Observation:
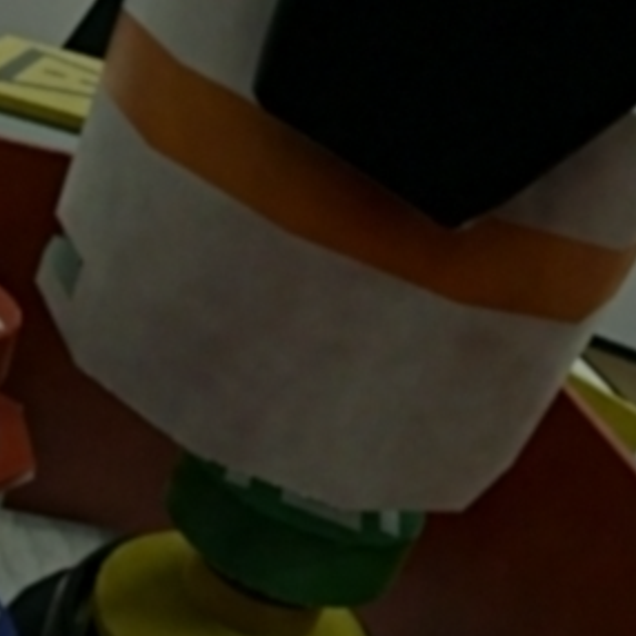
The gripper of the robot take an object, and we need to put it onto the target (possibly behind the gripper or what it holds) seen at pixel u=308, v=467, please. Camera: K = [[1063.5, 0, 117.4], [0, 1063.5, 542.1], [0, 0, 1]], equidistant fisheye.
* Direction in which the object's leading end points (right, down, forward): [-0.29, 0.71, 0.65]
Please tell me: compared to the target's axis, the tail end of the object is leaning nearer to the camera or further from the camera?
Nearer
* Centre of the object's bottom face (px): (285, 341)
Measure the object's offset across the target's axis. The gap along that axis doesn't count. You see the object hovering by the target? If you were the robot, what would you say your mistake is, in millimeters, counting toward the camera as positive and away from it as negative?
-2.0 mm
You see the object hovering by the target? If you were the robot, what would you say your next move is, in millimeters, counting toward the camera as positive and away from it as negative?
+2.0 mm
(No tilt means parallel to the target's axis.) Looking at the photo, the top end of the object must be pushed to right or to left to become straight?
left
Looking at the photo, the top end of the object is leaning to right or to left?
right
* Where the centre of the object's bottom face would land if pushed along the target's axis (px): (248, 434)
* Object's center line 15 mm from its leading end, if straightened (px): (328, 233)
